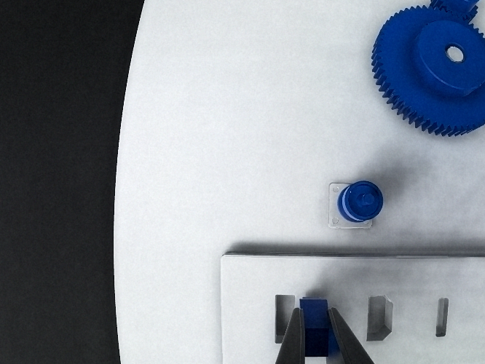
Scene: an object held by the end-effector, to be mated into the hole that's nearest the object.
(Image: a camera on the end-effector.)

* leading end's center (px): (310, 319)
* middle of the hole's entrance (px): (285, 319)
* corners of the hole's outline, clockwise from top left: (275, 294), (295, 294), (294, 343), (275, 343)
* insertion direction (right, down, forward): [-0.05, -0.01, 1.00]
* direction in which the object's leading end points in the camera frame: [-0.05, -0.03, 1.00]
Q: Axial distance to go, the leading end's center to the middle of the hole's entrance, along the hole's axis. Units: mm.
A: Unclear when looking along the axis: about 0 to 5 mm. A side view would help.
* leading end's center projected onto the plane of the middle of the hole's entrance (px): (310, 318)
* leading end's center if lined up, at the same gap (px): (284, 320)
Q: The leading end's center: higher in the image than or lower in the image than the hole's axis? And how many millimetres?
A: 0 mm
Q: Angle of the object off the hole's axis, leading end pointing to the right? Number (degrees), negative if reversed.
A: -0.2
